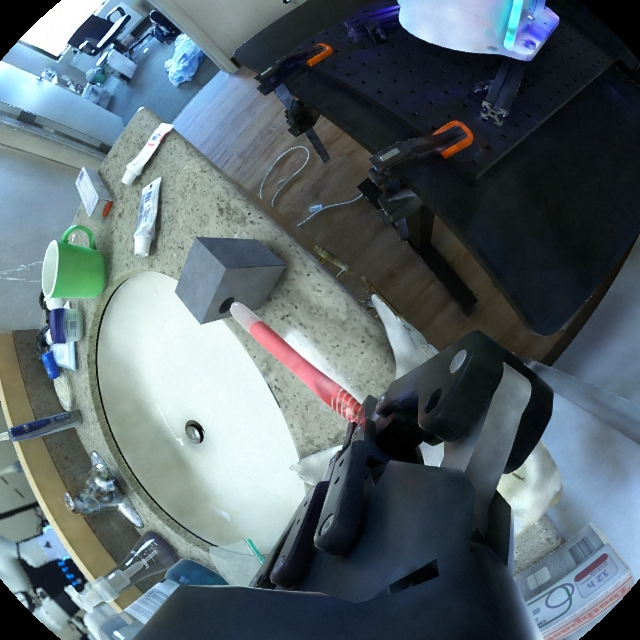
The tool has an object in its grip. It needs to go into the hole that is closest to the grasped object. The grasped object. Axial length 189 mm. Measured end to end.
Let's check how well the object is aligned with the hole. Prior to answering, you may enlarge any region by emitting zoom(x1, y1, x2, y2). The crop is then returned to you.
zoom(200, 270, 300, 370)
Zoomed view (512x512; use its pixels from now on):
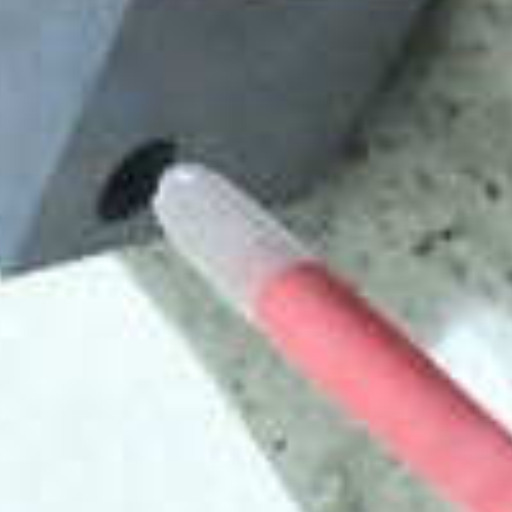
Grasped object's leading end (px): (170, 185)
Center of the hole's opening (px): (136, 181)
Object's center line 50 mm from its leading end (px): (404, 400)
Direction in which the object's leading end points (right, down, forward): [-0.72, -0.53, 0.45]
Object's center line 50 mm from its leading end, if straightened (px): (418, 442)
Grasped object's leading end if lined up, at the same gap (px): (154, 201)
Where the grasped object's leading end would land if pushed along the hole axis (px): (151, 165)
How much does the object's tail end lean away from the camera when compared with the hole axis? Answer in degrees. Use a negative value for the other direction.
-15
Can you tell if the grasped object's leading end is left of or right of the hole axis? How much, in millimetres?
Right, 3 mm
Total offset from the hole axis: 3 mm
